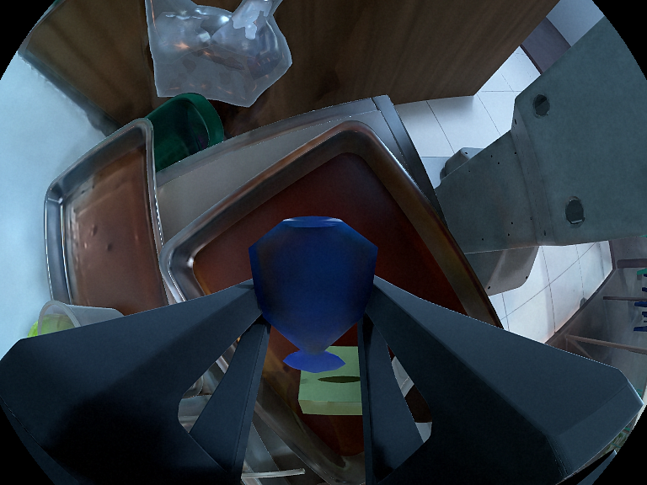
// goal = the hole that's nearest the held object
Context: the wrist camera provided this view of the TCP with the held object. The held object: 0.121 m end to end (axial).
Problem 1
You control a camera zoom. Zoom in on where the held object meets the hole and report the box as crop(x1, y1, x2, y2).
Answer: crop(190, 190, 430, 430)
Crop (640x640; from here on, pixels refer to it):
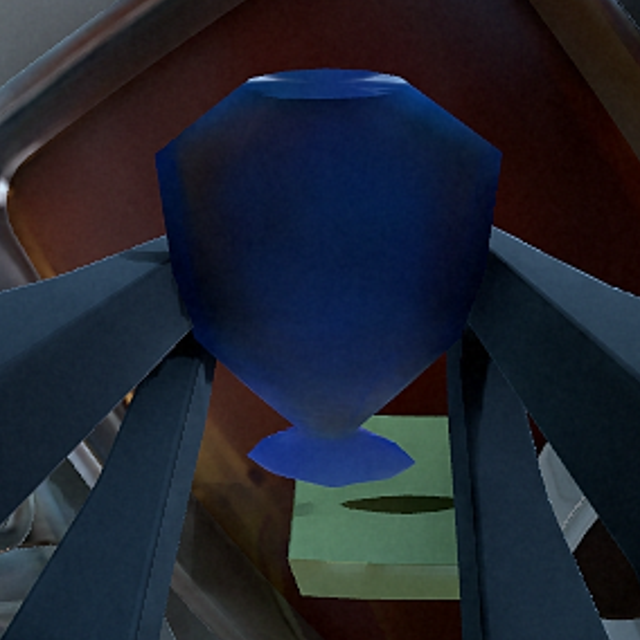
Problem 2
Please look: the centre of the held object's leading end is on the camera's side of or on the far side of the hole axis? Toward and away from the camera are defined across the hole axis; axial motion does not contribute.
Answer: Camera's side
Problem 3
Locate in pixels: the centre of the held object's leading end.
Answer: [332, 480]
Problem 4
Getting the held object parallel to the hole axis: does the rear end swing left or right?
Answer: Left
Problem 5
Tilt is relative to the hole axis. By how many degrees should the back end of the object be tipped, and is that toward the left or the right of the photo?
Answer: 2°, toward the left.
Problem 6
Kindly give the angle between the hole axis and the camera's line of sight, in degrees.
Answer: 19°
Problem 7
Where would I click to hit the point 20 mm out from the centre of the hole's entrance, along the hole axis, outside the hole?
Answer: [412, 478]
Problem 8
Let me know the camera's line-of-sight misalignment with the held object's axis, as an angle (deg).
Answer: 11°
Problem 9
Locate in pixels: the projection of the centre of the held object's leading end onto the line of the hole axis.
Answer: [415, 466]
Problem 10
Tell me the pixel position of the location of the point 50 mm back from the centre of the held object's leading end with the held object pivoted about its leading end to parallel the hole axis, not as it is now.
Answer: [323, 374]
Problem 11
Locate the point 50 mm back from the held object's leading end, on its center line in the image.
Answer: [331, 419]
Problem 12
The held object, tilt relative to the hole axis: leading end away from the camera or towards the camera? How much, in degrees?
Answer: Away, 9°
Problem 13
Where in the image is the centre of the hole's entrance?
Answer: [406, 504]
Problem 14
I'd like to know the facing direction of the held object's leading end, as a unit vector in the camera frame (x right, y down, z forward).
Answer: [-0.03, 0.66, 0.76]
